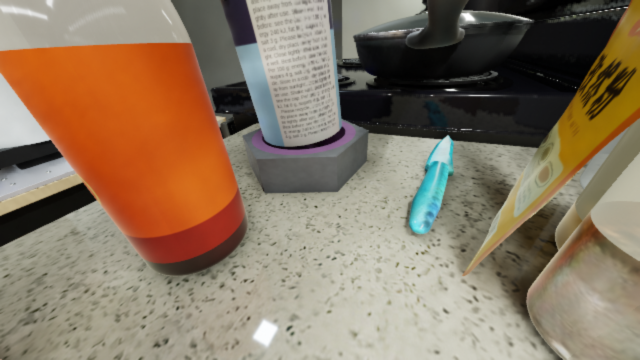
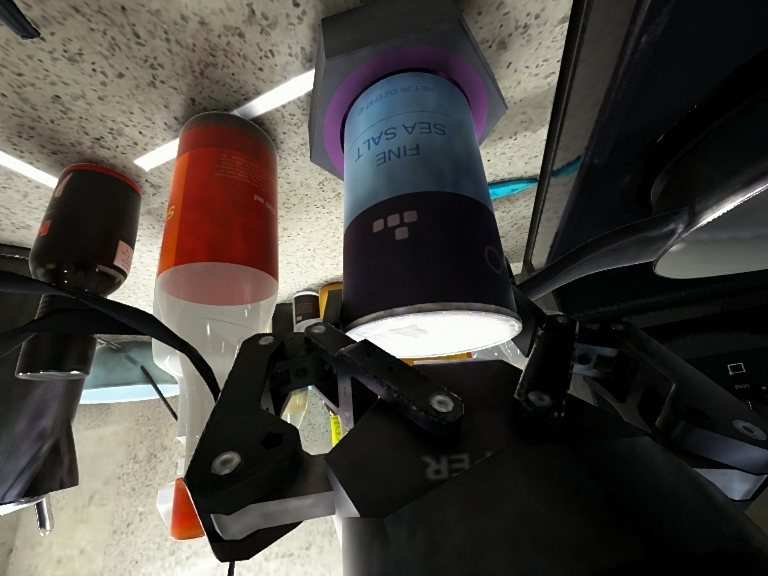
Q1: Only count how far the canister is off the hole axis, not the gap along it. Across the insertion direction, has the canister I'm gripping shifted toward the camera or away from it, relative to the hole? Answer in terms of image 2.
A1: It has shifted toward the camera.
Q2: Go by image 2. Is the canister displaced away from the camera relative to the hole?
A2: No
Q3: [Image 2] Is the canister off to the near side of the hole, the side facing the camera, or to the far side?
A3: near
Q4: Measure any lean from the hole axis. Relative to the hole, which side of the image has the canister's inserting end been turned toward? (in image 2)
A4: Right
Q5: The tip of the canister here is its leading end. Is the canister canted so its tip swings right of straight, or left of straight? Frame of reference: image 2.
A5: Right
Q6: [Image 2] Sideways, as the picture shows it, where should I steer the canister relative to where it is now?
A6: Further left
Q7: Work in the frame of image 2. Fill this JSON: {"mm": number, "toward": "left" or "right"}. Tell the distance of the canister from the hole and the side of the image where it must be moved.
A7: {"mm": 1, "toward": "left"}
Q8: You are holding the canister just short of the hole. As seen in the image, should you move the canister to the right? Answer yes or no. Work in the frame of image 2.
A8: No
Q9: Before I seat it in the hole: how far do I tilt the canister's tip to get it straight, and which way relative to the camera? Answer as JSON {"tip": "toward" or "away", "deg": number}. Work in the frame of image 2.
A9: {"tip": "toward", "deg": 2}
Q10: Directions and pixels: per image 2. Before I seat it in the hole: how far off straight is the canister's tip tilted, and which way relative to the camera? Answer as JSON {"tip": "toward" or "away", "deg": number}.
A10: {"tip": "away", "deg": 2}
